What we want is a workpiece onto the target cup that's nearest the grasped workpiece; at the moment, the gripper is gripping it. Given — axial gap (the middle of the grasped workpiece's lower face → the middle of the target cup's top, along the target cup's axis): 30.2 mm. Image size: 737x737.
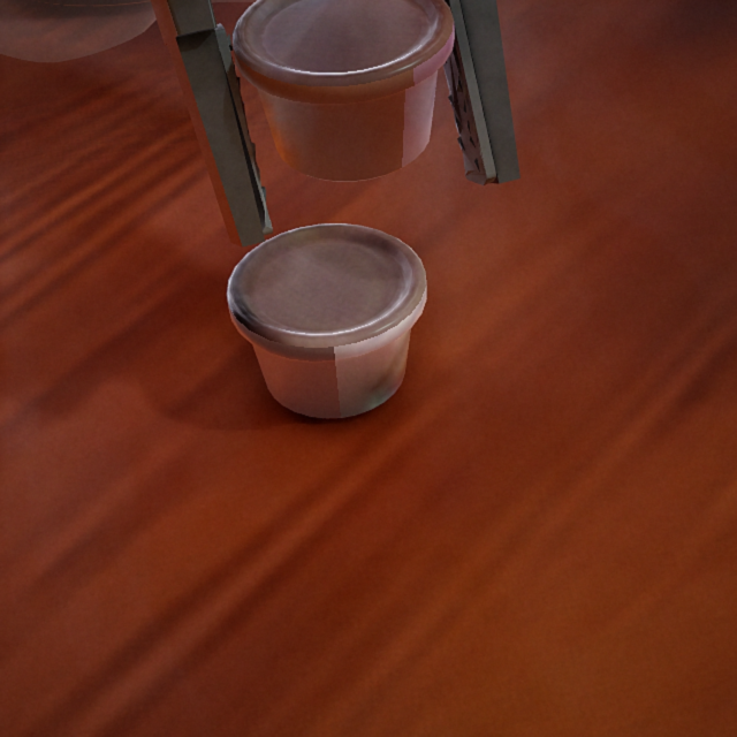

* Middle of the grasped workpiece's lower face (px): [353, 140]
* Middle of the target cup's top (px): [325, 279]
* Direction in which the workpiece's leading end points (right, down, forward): [0.08, 0.75, 0.66]
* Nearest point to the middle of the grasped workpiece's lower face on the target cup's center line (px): [313, 155]
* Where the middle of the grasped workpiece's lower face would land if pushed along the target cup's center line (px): [364, 264]
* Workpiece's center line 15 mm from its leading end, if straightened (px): [348, 73]
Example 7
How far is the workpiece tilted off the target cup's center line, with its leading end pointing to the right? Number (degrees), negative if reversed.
1
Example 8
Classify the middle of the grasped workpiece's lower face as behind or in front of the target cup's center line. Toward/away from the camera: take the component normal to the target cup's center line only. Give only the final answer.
Behind
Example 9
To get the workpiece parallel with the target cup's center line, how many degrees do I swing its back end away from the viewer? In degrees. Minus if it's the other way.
1
